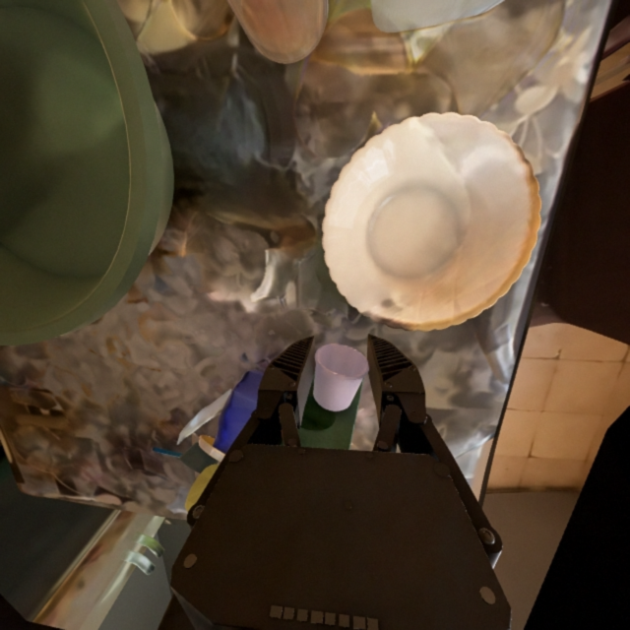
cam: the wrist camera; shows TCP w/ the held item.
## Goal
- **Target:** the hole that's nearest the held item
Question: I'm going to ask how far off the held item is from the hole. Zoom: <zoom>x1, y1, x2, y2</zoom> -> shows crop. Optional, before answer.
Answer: <zoom>270, 310, 410, 450</zoom>
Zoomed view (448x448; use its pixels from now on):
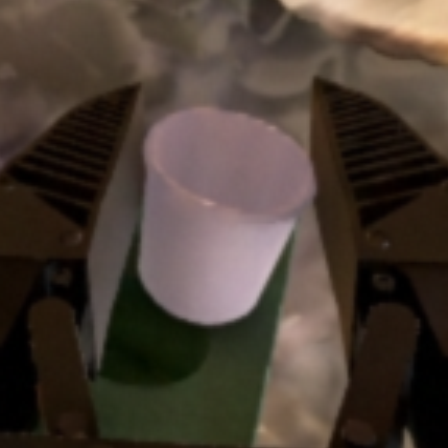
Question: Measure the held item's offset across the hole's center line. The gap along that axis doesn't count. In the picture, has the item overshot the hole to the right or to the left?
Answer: It has overshot to the right.
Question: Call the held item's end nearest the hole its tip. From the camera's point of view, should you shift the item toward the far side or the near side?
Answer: The near side
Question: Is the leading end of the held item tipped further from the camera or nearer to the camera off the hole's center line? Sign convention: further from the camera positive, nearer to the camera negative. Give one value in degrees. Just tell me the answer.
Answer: 8
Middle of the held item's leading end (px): [197, 280]
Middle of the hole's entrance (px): [130, 325]
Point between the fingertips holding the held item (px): [226, 124]
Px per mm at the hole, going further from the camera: 2.8
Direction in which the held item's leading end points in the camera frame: [-0.18, 0.88, 0.44]
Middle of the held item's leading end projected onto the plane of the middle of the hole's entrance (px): [194, 294]
